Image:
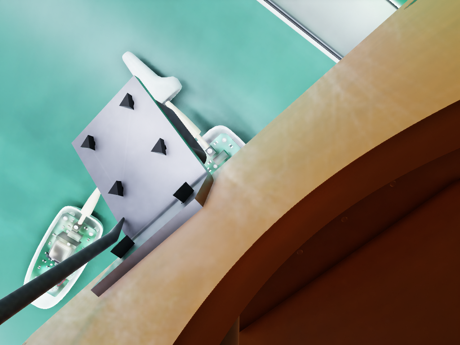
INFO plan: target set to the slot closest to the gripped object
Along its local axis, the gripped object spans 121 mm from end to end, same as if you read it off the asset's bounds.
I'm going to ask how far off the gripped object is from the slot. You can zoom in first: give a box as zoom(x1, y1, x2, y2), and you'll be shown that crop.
zoom(100, 50, 200, 150)
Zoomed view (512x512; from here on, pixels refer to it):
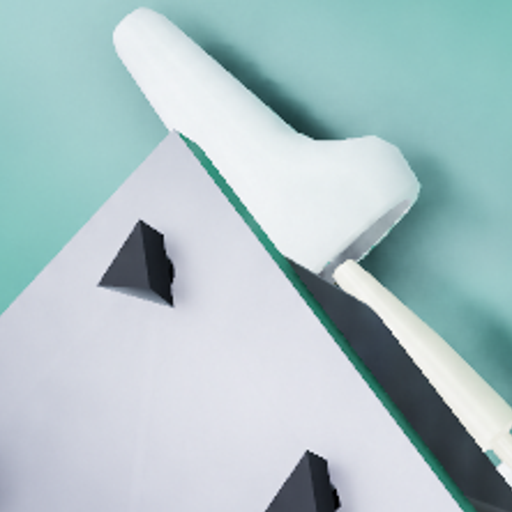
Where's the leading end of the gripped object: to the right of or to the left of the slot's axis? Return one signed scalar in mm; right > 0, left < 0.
0
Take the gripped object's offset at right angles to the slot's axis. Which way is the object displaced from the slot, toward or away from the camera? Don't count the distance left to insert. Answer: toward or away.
toward
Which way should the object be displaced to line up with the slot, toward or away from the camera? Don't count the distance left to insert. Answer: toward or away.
away
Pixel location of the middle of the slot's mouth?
[341, 263]
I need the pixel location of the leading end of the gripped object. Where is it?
[342, 267]
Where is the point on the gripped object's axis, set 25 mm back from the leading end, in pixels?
[499, 439]
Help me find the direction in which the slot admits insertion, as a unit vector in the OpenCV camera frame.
[-0.65, -0.74, -0.16]
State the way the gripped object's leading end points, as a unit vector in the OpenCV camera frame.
[-0.67, -0.73, -0.14]
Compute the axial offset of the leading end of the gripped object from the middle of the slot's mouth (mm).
2 mm
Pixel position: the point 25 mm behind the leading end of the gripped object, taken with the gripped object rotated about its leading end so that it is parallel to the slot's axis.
[496, 442]
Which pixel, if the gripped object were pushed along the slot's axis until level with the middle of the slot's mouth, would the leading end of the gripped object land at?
[327, 250]
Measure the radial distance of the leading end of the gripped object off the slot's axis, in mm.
10 mm
